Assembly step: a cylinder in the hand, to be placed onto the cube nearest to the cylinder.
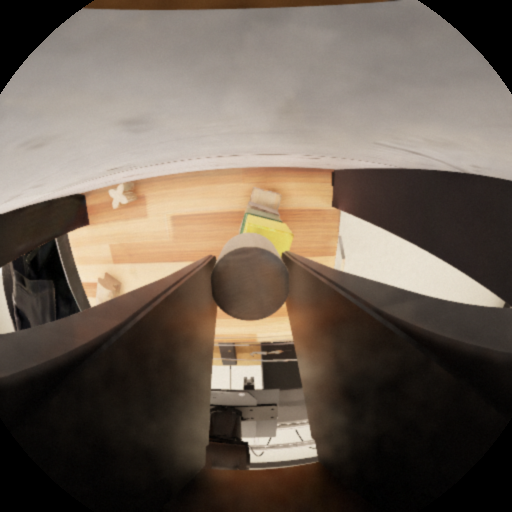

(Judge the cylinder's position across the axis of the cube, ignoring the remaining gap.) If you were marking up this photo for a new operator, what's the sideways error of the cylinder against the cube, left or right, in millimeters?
Left, 8.6 mm
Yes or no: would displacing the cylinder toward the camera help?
No
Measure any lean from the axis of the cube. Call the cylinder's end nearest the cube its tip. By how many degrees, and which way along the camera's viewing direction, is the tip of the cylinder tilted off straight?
5.9° away from the camera
